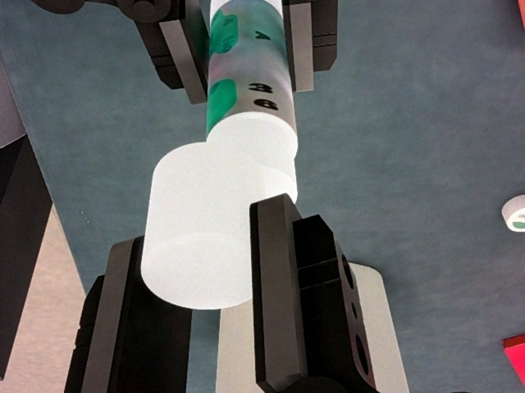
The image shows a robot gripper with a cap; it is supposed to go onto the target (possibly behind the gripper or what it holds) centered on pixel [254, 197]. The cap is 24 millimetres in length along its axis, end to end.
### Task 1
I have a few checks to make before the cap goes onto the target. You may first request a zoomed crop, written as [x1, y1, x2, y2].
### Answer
[0, 0, 290, 290]
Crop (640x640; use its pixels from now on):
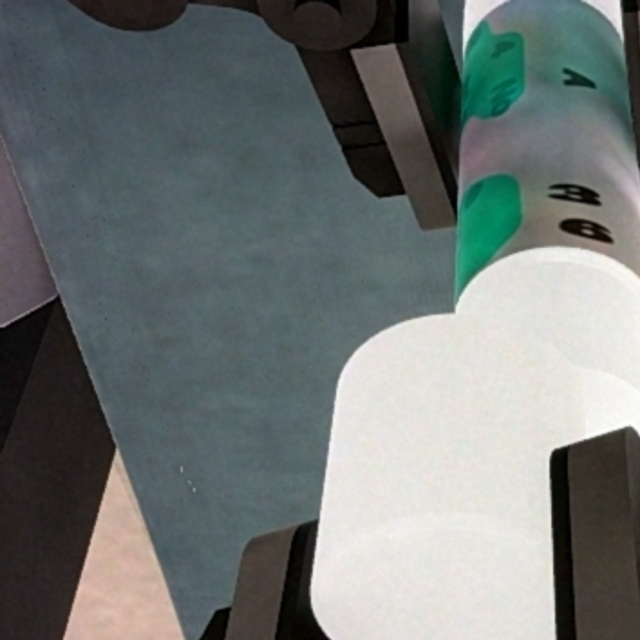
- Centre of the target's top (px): (559, 435)
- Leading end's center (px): (461, 404)
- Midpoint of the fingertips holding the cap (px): (481, 600)
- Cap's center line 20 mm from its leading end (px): (454, 573)
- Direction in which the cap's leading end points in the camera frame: [-0.03, -0.73, 0.68]
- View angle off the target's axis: 47°
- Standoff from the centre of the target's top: 6.7 mm
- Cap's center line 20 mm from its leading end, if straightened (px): (455, 573)
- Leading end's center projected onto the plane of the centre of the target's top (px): (463, 355)

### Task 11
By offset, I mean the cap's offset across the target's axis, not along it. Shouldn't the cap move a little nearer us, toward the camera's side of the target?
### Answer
No

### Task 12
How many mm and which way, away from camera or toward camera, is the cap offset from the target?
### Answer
11.5 mm toward the camera.

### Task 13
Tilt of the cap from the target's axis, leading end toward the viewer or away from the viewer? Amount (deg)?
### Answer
0°

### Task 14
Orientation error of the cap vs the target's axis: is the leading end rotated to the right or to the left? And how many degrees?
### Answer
0°

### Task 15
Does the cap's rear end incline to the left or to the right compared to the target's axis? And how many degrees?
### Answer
0°
